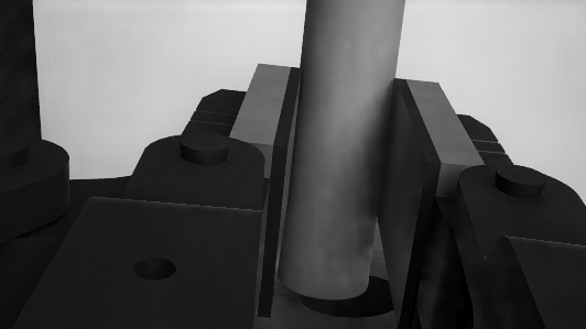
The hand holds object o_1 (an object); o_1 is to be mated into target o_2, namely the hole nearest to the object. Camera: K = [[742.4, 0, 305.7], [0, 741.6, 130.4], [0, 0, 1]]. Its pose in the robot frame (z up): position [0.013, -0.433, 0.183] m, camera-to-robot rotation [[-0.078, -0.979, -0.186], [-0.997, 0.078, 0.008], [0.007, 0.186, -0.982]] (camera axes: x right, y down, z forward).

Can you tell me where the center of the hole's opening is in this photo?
(351, 294)
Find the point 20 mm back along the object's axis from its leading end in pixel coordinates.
(336, 167)
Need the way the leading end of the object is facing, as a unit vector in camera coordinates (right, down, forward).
[-0.11, 0.97, 0.20]
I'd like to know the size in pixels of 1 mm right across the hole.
6.0
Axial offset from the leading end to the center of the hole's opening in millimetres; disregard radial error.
2 mm
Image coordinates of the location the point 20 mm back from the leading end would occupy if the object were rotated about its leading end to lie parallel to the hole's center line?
(322, 166)
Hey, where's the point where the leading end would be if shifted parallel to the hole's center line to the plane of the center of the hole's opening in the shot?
(322, 292)
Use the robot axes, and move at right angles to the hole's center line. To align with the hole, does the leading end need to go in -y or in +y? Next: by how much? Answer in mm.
5 mm -y
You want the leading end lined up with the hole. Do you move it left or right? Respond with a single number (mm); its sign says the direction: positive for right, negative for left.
5
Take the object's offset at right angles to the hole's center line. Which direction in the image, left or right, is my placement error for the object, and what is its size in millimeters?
Left, 5 mm
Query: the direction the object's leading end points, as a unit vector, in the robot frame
[-0.98, 0.18, -0.02]
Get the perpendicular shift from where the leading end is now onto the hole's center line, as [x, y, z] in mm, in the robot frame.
[-0.3, -4.8, 0.8]
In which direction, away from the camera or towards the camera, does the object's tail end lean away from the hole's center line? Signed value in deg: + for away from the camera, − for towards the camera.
-0.8
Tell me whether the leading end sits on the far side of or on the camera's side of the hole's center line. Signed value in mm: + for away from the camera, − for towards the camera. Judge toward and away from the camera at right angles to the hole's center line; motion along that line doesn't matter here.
1
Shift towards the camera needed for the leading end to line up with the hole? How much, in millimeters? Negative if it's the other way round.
1
